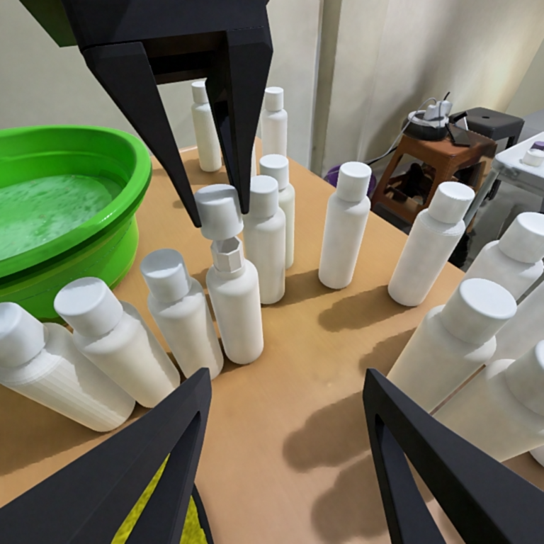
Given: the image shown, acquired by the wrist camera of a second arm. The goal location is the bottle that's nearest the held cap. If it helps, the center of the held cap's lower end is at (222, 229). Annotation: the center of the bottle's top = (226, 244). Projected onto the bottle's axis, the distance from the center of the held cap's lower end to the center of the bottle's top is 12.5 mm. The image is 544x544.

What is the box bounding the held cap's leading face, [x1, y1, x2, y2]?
[201, 218, 243, 240]
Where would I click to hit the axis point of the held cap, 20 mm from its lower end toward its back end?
(215, 197)
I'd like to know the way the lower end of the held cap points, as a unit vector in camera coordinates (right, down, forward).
[0.08, 0.76, 0.64]
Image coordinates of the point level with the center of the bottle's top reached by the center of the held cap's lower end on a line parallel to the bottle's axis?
(225, 244)
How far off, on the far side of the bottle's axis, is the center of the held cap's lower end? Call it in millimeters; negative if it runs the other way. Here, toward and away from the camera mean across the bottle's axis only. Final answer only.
-0.2
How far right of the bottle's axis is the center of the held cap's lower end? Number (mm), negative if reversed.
-0.6
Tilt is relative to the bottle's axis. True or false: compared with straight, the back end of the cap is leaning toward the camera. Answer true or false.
false
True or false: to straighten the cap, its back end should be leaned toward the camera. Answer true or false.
true
